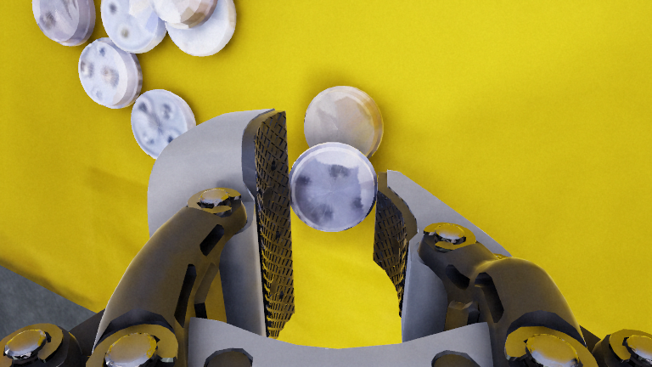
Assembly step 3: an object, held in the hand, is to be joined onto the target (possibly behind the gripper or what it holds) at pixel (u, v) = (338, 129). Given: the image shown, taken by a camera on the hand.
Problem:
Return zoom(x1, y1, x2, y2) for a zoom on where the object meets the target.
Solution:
zoom(260, 50, 500, 290)
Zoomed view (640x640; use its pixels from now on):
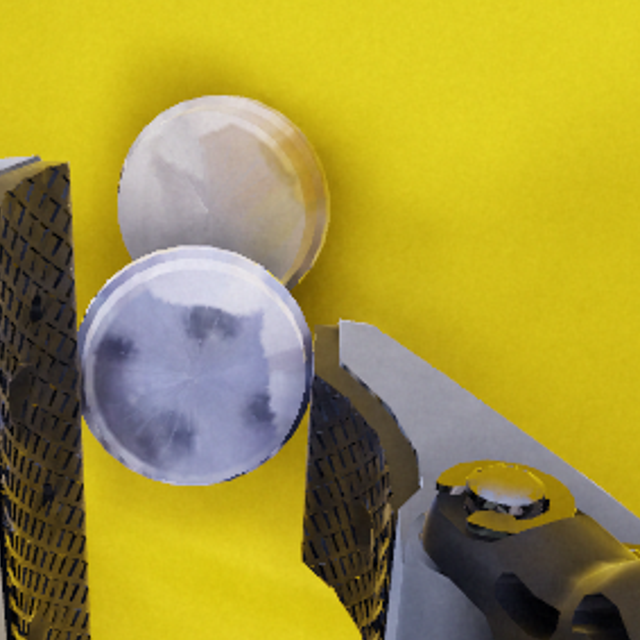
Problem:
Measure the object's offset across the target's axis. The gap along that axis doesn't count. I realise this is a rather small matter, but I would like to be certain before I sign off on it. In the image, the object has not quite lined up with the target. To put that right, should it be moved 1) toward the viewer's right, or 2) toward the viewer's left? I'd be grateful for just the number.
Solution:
2
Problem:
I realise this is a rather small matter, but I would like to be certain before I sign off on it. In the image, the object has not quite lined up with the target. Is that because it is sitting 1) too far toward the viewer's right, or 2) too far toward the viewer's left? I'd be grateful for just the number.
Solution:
1
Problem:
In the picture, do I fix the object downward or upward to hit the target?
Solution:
Fix it upward in the picture.
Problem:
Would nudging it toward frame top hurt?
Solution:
No
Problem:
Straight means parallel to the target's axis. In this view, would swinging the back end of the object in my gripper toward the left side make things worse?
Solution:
No
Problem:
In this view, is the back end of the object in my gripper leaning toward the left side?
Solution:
No
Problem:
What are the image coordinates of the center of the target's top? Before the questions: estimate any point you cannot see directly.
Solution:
x=208, y=212
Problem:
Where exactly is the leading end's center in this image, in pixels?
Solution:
x=192, y=363
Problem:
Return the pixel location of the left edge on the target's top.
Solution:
x=115, y=206
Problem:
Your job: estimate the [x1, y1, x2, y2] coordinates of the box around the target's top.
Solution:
[116, 111, 304, 310]
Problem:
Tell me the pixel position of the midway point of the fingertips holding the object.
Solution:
x=194, y=373
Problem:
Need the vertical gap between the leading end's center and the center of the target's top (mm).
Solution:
13.1 mm
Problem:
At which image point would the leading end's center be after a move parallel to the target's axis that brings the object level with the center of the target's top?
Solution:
x=230, y=334
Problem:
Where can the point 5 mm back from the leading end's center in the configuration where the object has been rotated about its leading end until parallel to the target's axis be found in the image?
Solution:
x=176, y=376
